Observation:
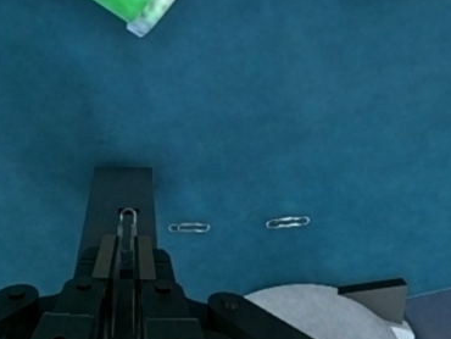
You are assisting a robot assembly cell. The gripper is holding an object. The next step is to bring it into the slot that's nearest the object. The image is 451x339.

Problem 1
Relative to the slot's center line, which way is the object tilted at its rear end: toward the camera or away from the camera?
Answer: Away
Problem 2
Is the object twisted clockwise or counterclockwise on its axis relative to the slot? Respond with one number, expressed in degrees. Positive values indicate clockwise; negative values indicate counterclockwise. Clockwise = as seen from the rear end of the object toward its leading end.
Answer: -5.1
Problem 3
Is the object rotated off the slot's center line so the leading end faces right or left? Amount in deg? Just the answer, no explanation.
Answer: Left, 0.6°
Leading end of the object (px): [126, 264]
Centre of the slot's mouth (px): [126, 274]
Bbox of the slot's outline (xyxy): [112, 268, 139, 279]
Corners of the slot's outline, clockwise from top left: [113, 268], [139, 269], [139, 279], [112, 278]
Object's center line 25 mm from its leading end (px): [127, 214]
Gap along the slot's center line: 4.1 mm
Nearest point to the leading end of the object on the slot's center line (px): [126, 267]
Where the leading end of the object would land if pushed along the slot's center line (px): [126, 271]
